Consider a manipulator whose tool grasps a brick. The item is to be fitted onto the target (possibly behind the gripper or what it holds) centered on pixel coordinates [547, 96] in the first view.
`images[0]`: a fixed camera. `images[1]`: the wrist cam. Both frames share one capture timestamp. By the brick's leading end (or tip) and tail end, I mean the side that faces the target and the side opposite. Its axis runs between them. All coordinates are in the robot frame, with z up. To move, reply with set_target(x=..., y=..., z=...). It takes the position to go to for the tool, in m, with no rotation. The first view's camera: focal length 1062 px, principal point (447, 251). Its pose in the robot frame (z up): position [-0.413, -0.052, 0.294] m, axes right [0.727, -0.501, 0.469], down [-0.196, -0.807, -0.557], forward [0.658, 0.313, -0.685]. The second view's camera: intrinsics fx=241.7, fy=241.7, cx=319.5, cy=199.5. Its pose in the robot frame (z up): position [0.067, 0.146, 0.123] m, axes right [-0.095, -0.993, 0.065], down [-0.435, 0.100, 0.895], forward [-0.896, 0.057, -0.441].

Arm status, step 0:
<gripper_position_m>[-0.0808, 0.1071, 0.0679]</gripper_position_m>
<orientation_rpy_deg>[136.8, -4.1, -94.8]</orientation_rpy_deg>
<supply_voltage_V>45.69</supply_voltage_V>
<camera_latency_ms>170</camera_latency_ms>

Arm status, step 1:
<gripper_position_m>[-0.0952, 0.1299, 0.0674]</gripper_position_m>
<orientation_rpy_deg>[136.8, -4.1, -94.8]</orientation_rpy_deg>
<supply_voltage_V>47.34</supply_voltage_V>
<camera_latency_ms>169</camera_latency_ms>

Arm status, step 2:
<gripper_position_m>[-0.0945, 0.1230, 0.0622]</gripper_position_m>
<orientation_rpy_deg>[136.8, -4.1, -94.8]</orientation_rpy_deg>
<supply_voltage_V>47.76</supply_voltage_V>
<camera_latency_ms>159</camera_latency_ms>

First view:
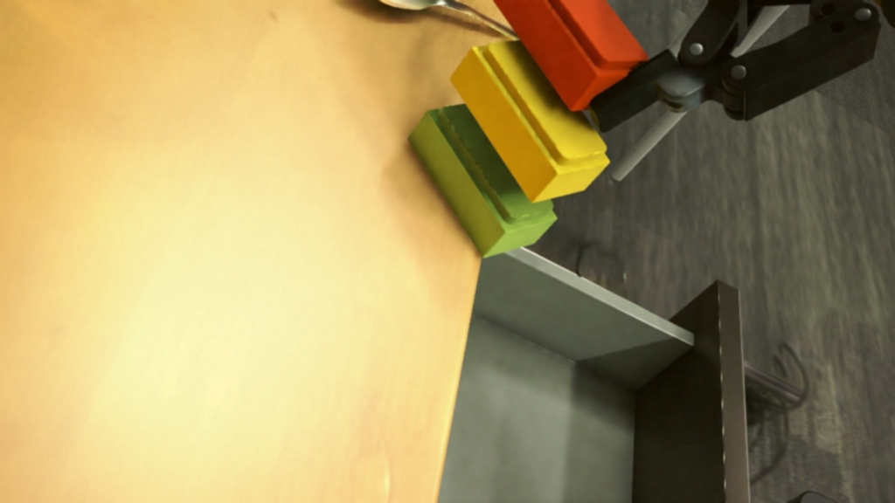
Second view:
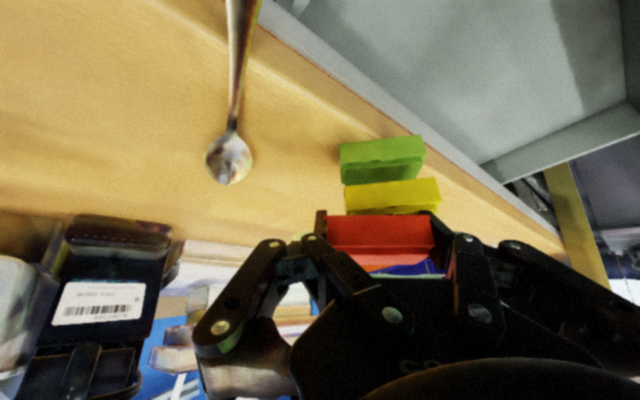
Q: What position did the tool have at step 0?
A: [-0.0808, 0.1071, 0.0679]

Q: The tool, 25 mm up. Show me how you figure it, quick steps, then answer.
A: Now at [-0.0945, 0.1230, 0.0622]
Move by [0.0000, 0.0000, 0.0250]
x: -0.0945 + 0.0000 = -0.0945
y: 0.1230 + 0.0000 = 0.1230
z: 0.0622 + 0.0250 = 0.0872
Answer: set_target(x=-0.0945, y=0.1230, z=0.0872)

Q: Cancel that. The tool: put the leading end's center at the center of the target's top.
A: set_target(x=-0.1083, y=0.1066, z=0.0563)
